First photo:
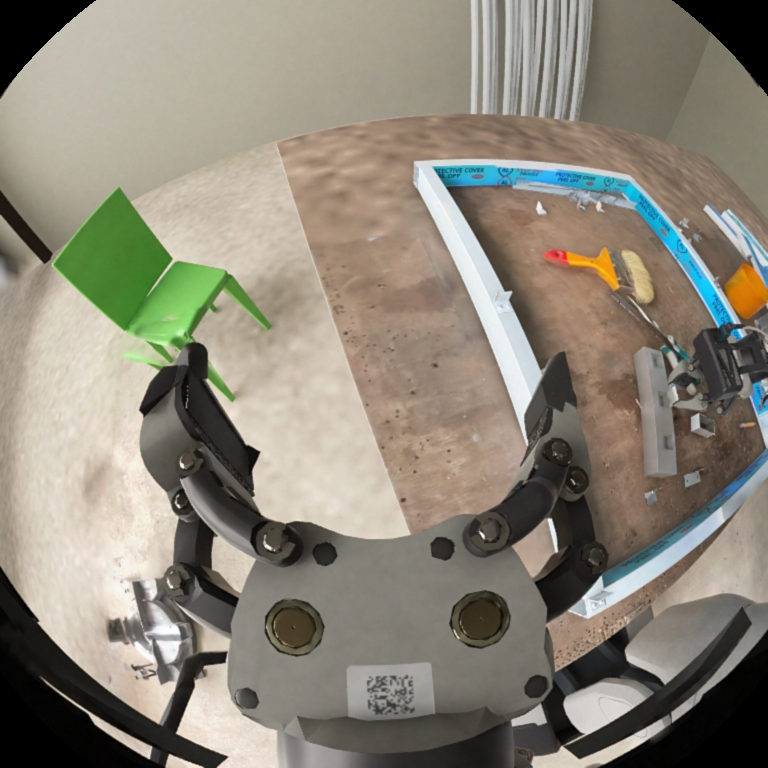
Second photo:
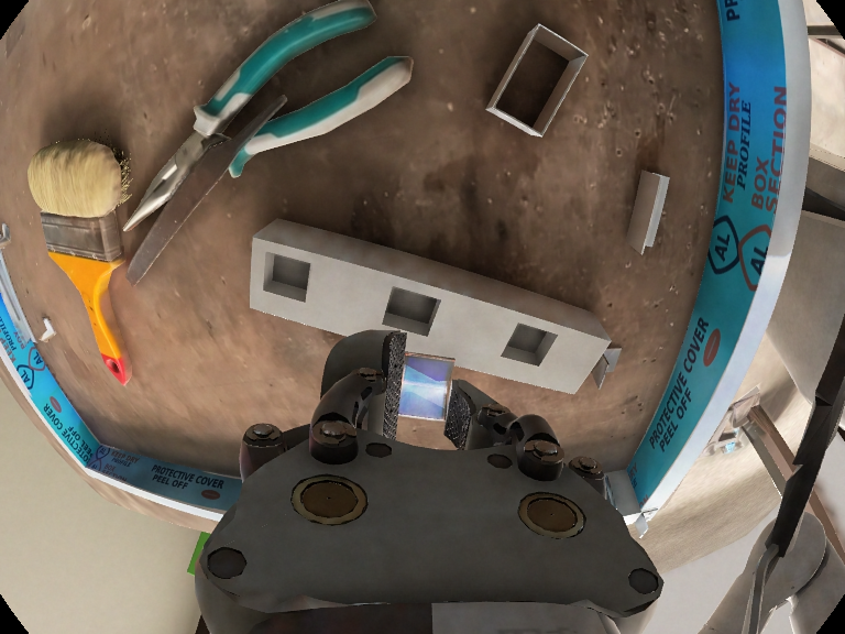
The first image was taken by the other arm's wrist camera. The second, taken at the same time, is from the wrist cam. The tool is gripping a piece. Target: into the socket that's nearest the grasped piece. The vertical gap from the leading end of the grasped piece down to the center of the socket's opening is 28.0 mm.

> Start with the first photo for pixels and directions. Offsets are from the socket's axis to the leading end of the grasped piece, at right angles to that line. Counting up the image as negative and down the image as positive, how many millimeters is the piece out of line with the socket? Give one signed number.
+6.4 mm
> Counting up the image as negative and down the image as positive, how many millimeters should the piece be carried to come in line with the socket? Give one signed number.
-6.4 mm
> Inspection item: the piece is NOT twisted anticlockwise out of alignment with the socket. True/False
False
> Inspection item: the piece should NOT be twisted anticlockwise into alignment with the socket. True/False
True
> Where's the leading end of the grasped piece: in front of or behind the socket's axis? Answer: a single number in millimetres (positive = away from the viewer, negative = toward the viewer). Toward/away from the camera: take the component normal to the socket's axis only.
-14.0
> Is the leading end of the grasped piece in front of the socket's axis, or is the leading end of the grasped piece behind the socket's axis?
In front
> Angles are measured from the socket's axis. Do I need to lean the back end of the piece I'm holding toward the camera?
No.
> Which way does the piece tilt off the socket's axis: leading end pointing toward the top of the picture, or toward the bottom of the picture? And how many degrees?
Down, 1°
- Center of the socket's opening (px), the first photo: (663, 399)
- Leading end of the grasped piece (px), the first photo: (672, 398)
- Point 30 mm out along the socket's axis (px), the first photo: (676, 391)
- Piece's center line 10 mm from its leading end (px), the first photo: (676, 396)
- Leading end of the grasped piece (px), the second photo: (426, 371)
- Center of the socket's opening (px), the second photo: (410, 312)
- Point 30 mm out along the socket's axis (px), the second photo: (405, 350)
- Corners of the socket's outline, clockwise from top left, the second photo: (392, 286), (441, 300), (427, 336), (381, 324)
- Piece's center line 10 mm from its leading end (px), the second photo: (425, 388)
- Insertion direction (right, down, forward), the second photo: [0.05, -0.53, 0.85]
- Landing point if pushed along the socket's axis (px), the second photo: (428, 334)
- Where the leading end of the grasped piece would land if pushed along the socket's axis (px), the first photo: (660, 406)
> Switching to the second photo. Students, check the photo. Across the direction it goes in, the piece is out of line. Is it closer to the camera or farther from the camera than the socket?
Farther
